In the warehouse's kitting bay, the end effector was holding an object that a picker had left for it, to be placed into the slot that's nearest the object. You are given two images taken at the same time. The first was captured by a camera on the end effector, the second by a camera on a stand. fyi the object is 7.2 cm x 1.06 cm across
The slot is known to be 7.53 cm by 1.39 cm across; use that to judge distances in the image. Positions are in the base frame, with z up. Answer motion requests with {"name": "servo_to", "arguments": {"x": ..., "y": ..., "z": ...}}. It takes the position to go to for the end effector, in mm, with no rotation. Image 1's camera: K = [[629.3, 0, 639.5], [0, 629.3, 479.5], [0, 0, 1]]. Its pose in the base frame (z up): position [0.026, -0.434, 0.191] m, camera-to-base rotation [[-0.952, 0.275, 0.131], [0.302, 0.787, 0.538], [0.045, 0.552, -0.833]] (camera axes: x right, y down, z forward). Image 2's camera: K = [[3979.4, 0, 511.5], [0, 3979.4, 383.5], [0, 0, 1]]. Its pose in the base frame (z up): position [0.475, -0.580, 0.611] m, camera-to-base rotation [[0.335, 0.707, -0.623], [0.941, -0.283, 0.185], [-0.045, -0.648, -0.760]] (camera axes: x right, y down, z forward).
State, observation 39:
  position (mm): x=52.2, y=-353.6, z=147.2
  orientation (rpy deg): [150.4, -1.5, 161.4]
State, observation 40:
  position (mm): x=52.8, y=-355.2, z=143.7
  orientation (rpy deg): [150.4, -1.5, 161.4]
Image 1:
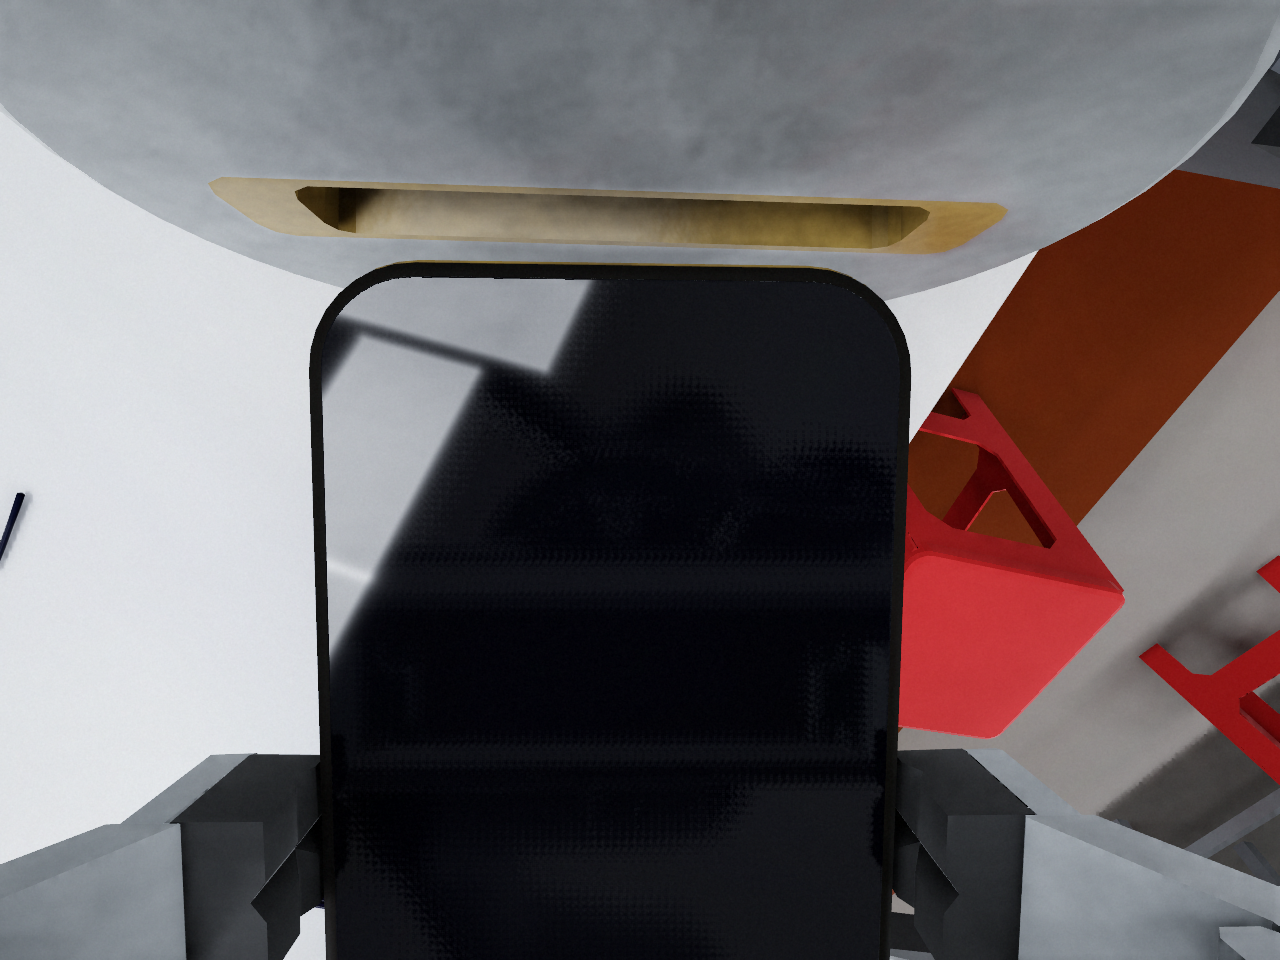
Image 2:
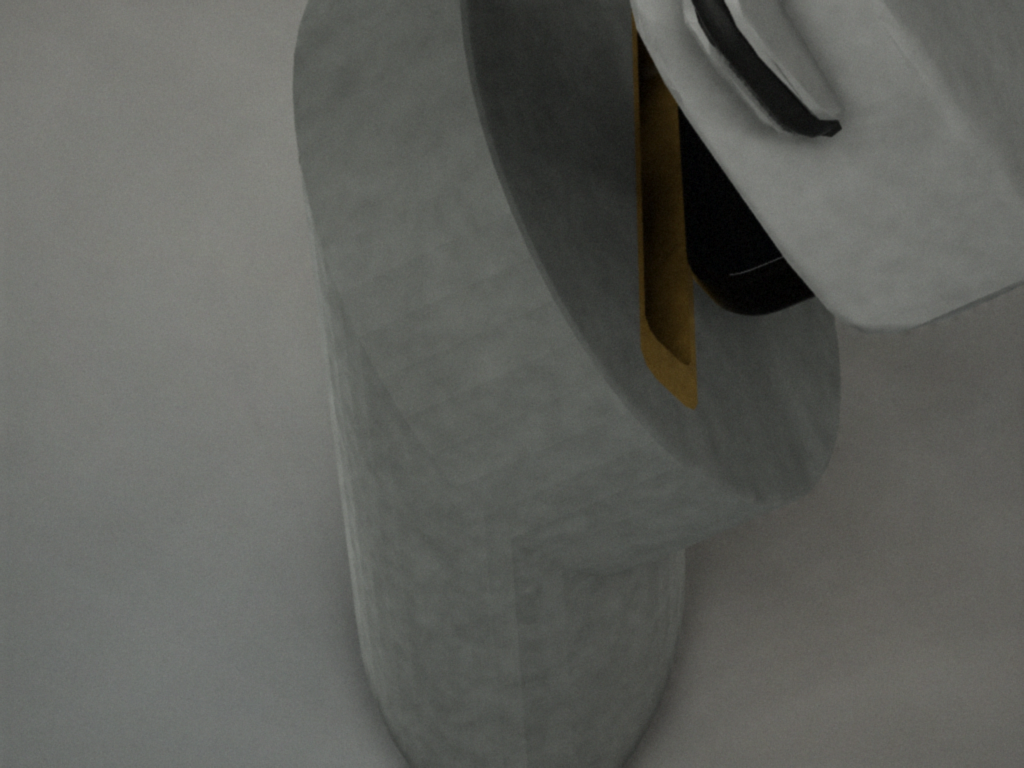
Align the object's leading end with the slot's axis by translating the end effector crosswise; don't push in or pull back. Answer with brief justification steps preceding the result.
Now at x=52.8, y=-355.2, z=143.7
Move by x=-0.2, y=0.9, z=-1.3
x: 52.8 - 0.2 = 52.6
y: -355.2 + 0.9 = -354.3
z: 143.7 - 1.3 = 142.4
Answer: {"name": "servo_to", "arguments": {"x": 52.6, "y": -354.3, "z": 142.4}}

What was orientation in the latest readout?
[150.4, -1.5, 161.4]

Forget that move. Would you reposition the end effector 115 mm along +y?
{"name": "servo_to", "arguments": {"x": 52.8, "y": -240.2, "z": 143.7}}
